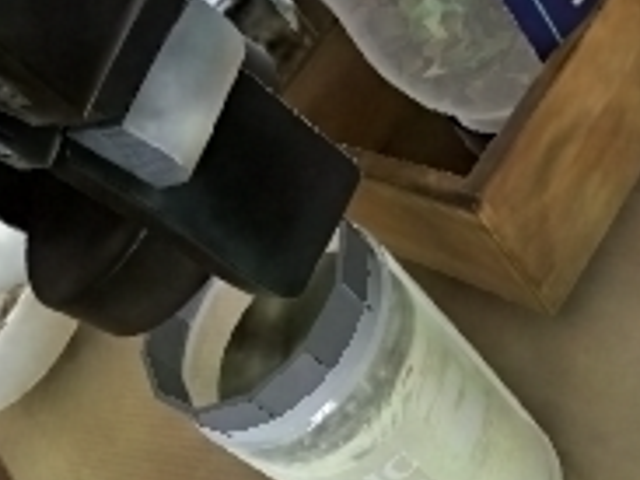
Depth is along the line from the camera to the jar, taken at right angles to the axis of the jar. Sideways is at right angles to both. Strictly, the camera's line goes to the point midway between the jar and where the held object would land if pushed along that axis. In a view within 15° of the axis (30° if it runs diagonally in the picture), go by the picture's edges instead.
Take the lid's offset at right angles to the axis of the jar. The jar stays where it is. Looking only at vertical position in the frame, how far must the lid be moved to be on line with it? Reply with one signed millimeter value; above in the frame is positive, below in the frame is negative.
-7.6 mm
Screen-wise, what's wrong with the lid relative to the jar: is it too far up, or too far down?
It's too far up on the screen.
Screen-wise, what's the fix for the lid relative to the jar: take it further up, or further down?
Take it further down on the screen.
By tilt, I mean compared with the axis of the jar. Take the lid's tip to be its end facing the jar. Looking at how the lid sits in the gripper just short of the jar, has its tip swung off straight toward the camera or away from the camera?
Its tip has swung 3° toward the camera.
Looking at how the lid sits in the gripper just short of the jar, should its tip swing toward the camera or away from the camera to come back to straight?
Its tip should swing 3° away from the camera.
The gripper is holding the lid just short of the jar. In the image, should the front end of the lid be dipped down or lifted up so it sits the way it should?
down
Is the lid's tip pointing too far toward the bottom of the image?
No
